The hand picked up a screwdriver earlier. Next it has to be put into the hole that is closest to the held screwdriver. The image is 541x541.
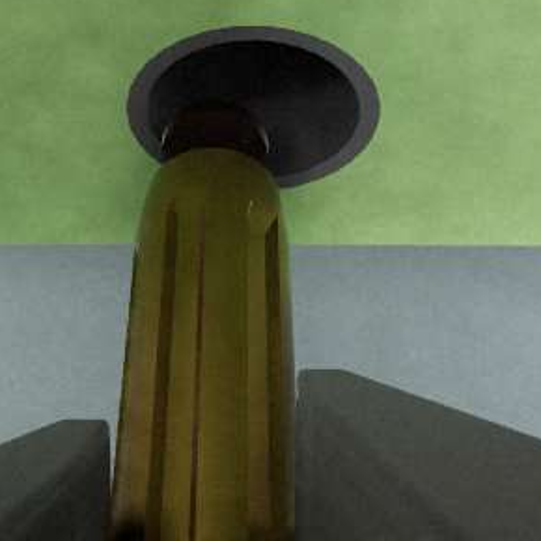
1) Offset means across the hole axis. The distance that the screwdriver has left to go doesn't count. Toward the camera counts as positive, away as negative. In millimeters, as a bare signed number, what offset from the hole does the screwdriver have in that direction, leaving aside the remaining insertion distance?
-2
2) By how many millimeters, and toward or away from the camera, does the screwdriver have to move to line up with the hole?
2 mm toward the camera.
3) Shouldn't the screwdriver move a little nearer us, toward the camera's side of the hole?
Yes
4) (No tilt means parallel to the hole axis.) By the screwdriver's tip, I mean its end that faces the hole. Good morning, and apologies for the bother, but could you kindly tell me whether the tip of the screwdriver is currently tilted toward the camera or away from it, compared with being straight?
Away
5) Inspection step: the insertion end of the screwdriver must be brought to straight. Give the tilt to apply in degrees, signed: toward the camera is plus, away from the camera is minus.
14°
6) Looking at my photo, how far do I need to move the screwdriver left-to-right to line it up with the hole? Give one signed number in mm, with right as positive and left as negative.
+3 mm
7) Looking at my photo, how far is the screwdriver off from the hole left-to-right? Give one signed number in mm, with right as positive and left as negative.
-3 mm
